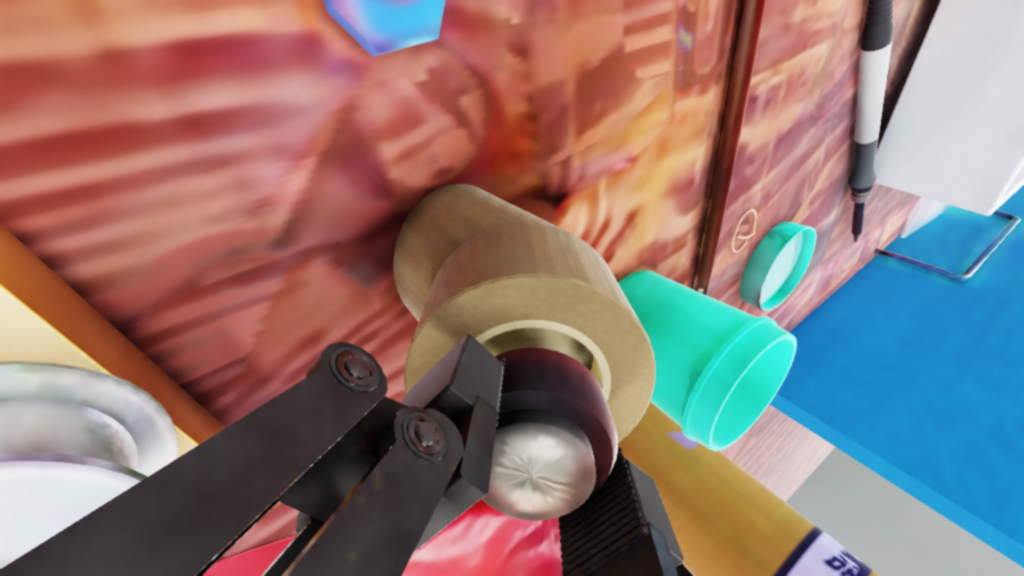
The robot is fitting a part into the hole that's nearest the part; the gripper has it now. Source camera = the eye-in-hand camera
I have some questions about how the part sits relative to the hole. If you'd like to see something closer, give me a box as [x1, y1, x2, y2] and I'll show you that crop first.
[370, 290, 630, 550]
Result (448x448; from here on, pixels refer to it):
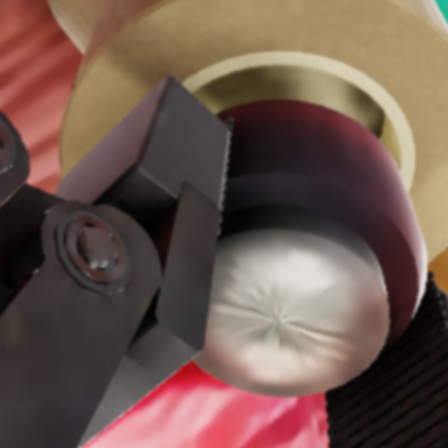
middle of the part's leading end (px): (282, 205)
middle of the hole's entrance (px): (276, 171)
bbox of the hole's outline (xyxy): [152, 65, 401, 261]
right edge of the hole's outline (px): (401, 161)
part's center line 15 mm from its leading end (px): (278, 305)
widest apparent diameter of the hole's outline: 249 px
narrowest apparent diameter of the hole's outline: 196 px
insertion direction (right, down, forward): [-0.01, -0.44, 0.90]
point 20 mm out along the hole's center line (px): (287, 305)
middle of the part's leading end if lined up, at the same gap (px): (279, 205)
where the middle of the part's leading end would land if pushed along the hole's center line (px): (279, 171)
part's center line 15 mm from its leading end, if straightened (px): (291, 314)
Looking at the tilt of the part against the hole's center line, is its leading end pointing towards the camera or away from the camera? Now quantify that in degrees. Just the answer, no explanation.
away, 5°
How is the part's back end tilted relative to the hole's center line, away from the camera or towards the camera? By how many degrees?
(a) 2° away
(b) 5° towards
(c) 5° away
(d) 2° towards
b
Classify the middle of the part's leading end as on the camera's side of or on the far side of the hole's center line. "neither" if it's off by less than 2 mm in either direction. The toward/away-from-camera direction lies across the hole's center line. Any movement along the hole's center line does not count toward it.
neither
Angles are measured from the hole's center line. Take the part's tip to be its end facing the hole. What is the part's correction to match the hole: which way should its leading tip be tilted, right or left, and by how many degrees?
Left, 5 degrees
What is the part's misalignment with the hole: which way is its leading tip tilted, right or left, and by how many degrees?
Right, 5 degrees
